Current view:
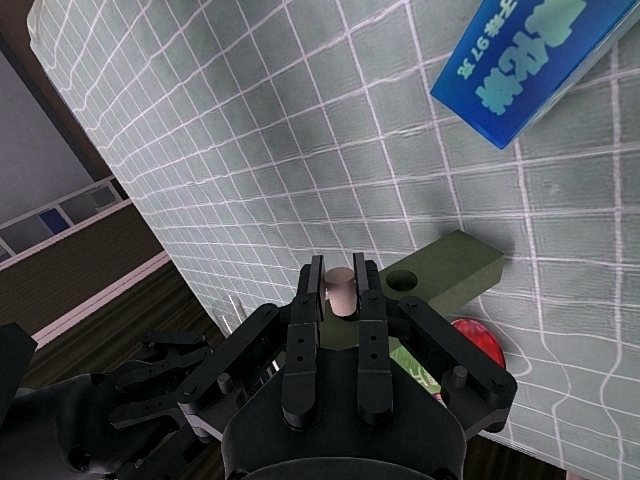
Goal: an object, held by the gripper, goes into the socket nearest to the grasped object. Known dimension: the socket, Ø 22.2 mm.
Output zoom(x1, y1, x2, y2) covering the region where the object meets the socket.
zoom(290, 240, 390, 340)
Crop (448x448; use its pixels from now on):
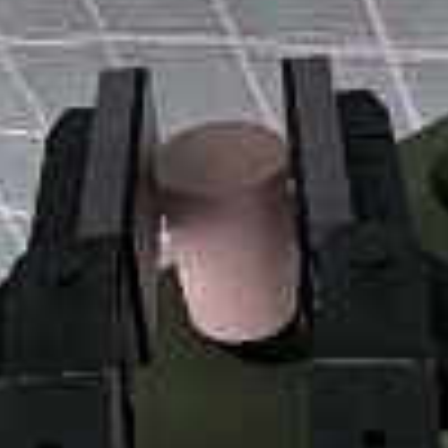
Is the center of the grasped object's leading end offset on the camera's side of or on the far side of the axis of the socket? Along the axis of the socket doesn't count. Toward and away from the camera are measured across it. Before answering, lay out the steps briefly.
Leading end at [243, 308], socket at [275, 307]
Gap along the axis ≈ 4.1 mm
Pushed straight in, it lands at [246, 326]
Its miss has a component of 15.2 px towards the camera
Scale that way ≈ 5.14 px/mm
Offset = 15.2 / 5.14 = 3.0 mm
Final answer: camera's side
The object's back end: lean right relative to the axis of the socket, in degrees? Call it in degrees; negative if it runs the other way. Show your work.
Leading end at [243, 308]
20 mm back along its center line: [225, 195]
If it were straight, that would be at [227, 210]
The difference has a component of 0.2 px left
At about 7.14 px/mm, that's 0.2 / 7.14 = 0.0 mm
Its back end leans asin(0.0 / 20) = 0° that way
Final answer: 0
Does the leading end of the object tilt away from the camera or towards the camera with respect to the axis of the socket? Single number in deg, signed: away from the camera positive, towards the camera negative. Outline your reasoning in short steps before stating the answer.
If it were straight, the object would be seen about 42° from end-on
It's seen about 52° from end-on
Its back end leans 52 - 42 = 10° away from the camera, so its leading end points towards the camera
Final answer: -10
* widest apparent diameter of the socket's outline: 149 px
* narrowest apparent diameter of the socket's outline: 113 px
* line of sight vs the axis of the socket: 42°
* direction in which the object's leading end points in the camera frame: [0.16, 0.89, 0.44]
